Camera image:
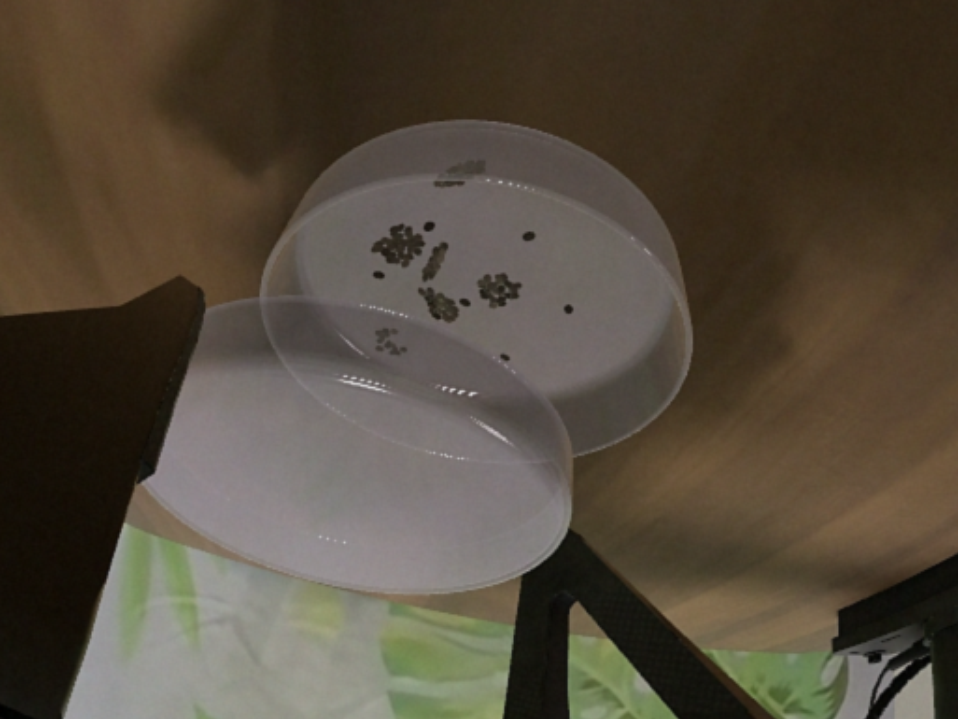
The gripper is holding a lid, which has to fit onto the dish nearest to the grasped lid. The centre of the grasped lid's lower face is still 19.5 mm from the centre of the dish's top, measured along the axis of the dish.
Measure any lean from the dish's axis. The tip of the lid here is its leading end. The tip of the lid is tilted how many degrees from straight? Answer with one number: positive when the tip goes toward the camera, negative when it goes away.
-5°

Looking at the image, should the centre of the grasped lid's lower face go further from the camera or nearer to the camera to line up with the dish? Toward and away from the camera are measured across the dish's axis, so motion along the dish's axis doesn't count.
nearer

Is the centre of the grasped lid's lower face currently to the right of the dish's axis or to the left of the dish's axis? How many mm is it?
19.4 mm left

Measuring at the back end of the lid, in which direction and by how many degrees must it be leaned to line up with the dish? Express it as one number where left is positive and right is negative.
+3°

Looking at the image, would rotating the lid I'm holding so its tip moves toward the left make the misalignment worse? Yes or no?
Yes
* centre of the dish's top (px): [469, 359]
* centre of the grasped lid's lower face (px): [347, 458]
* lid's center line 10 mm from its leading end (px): [337, 500]
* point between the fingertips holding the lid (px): [394, 454]
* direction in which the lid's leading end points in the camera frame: [0.14, -0.75, 0.65]
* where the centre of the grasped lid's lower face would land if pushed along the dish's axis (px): [369, 383]
